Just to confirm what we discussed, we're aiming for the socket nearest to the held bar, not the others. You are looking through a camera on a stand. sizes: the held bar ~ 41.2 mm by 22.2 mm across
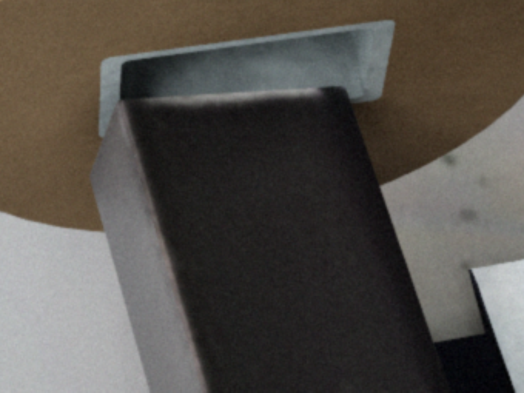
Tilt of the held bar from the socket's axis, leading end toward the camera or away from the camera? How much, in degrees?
5° away
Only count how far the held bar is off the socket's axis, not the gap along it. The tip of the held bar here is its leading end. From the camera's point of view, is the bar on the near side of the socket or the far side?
The far side.
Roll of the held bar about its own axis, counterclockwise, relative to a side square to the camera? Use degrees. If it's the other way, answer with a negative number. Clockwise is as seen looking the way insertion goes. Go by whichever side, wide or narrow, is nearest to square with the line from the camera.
-24
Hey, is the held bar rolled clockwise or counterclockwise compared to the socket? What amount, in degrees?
13° clockwise
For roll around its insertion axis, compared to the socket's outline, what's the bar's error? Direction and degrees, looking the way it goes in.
Clockwise 13°
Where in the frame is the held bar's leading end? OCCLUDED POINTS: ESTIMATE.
(216, 128)
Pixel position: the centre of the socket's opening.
(245, 79)
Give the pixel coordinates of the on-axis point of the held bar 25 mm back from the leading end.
(254, 251)
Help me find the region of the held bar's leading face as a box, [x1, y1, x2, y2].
[86, 82, 347, 175]
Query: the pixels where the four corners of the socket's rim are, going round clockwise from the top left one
(121, 61), (375, 27), (362, 97), (118, 130)
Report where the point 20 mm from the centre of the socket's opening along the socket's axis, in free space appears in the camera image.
(267, 184)
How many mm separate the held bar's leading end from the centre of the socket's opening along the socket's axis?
3.8 mm
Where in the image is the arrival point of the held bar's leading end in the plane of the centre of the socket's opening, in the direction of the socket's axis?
(212, 109)
